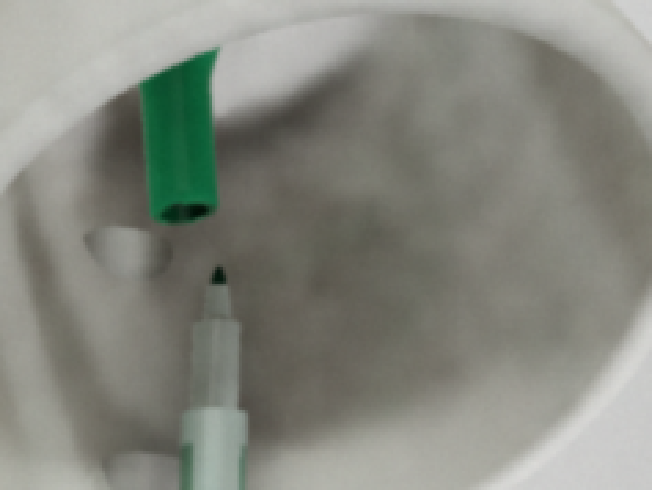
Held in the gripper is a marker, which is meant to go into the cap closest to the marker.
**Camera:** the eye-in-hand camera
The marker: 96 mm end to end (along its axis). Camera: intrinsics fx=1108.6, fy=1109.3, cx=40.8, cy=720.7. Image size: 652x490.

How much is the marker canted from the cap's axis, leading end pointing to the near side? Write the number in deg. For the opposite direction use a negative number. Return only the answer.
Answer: -1

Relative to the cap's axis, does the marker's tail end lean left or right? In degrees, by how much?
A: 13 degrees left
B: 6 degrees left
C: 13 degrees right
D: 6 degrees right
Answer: B

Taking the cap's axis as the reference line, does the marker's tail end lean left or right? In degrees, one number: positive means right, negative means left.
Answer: -6

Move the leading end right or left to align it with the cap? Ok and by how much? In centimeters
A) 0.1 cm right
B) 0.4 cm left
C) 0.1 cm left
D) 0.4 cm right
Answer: B

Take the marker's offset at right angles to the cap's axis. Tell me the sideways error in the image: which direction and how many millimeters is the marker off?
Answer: Right, 4 mm
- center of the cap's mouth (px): (184, 213)
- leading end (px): (218, 266)
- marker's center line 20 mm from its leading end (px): (214, 404)
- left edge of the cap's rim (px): (159, 217)
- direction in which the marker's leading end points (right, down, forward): [0.02, -1.00, -0.09]
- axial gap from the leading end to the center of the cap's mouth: 0.8 cm
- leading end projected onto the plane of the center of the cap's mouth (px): (214, 209)
